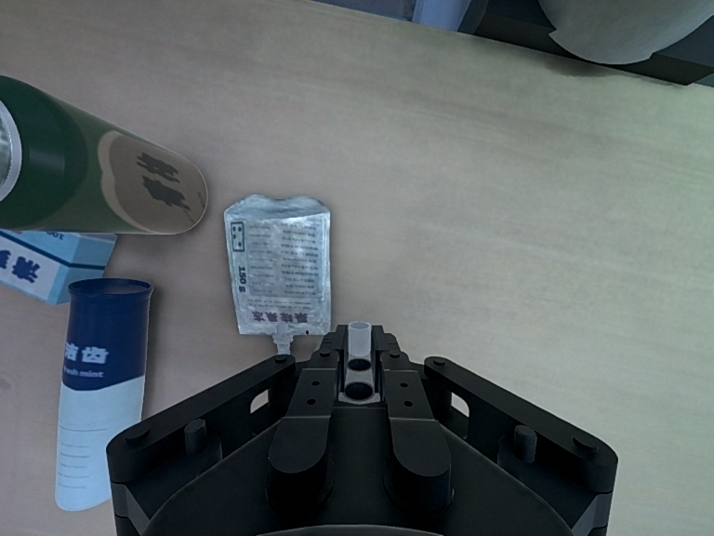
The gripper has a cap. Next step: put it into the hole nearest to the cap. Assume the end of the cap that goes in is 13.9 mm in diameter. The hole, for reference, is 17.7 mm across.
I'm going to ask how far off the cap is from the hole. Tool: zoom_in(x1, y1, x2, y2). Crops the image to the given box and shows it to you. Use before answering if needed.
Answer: zoom_in(290, 280, 420, 410)
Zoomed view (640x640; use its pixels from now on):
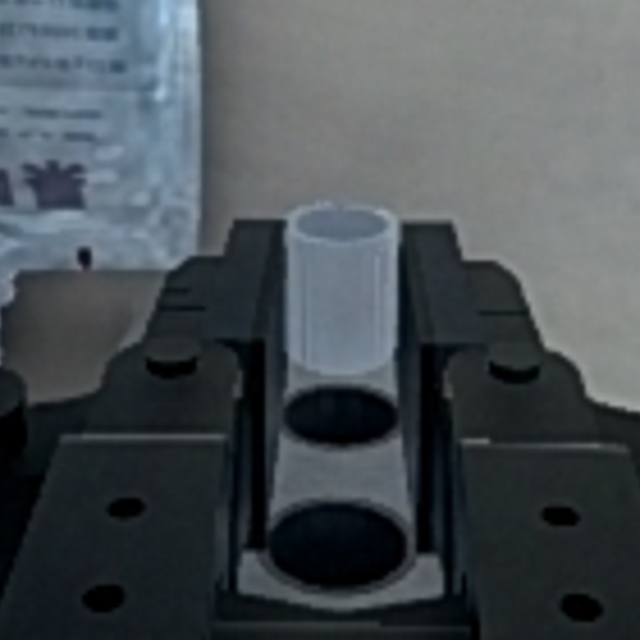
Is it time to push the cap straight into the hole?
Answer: No. Shift the cap 4 mm closer to the camera. Then slide it straight in.
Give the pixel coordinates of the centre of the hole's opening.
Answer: [337, 543]
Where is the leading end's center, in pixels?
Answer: [339, 354]
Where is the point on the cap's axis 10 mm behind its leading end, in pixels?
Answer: [340, 277]
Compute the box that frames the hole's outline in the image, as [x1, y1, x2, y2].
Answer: [265, 502, 409, 589]
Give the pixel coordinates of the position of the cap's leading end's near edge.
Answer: [339, 381]
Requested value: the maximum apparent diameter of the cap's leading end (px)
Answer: 111
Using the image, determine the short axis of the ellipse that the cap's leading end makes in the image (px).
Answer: 51
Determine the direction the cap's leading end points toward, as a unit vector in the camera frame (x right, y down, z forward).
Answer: [-0.01, 0.99, 0.12]
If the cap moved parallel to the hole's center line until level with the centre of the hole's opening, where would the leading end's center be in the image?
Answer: [338, 526]
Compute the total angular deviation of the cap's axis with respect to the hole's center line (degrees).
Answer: 0
